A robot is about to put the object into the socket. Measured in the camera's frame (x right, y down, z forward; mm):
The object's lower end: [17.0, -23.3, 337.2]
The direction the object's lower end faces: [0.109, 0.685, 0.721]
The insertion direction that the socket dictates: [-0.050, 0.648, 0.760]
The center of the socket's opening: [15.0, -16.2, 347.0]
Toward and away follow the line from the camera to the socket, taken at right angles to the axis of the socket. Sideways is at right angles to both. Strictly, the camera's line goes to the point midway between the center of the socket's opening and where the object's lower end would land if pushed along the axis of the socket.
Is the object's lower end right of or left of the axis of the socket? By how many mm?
Right, 1 mm

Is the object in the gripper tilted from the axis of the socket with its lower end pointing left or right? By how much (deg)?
Right, 9.4°

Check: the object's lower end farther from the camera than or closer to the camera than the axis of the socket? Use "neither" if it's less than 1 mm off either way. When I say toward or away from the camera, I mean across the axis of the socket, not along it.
neither

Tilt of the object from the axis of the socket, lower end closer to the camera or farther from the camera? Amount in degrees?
Closer, 2.0°
